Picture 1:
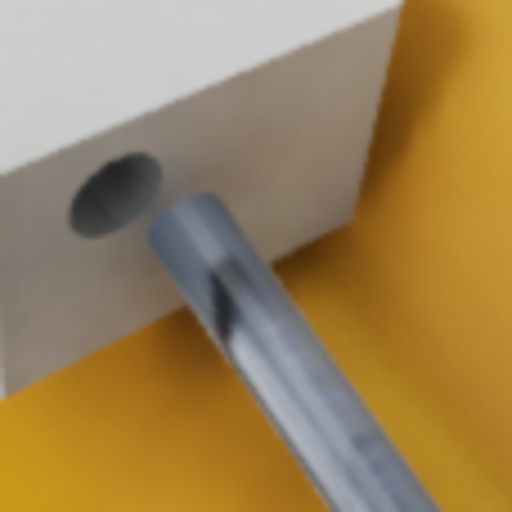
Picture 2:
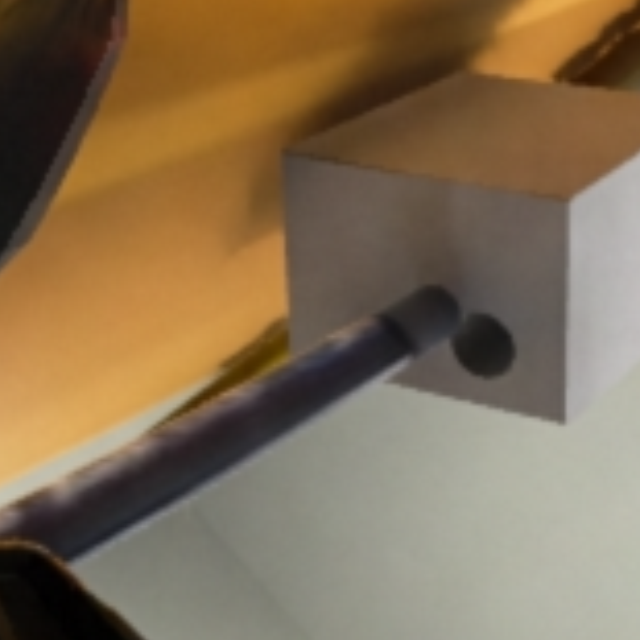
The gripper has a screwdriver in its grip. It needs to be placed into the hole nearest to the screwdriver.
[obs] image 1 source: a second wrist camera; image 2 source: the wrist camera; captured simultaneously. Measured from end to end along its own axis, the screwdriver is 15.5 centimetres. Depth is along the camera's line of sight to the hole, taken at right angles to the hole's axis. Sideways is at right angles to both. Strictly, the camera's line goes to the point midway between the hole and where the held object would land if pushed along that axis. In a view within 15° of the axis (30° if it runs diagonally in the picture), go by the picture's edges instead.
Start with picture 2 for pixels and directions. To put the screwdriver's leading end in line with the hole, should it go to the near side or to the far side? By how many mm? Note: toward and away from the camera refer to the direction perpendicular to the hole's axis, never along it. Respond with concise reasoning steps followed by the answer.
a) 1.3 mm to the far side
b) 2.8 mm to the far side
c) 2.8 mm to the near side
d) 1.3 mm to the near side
Picture 2: leading end at (433, 313), hole at (482, 345)
Picture 1: leading end at (185, 222), hole at (116, 196)
Let g be the gap along the axis, d the offset away from picture 2's camera, and s the offset downward in picture 2
s ≈ -6.4 mm
In picture 2 it looks 2.3 mm out along the axis: 0.61 g + 0.79 d + 0.02 s = 2.3
In picture 1 it looks 5.1 mm out along the axis: 0.85 g - 0.12 d - 0.52 s = 5.1
Solving: g = 2.3 mm, d = 1.3 mm
Final answer: d
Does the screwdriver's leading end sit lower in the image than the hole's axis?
No
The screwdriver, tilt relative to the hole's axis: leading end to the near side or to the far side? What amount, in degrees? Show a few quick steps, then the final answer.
If it were straight, the screwdriver would be seen about 38° from end-on
It's seen about 31° from end-on
Its rear end leans 38 - 31 = 7° to the near side, so its leading end points to the far side
Final answer: 7° to the far side
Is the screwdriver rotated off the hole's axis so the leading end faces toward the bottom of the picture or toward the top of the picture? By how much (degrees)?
1° down
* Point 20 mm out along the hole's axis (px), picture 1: (273, 373)
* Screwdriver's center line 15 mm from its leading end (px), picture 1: (284, 364)
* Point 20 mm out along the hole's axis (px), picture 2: (389, 411)
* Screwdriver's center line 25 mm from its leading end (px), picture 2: (324, 377)
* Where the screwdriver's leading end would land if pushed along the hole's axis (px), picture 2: (443, 306)
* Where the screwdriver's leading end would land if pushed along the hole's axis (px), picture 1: (168, 204)
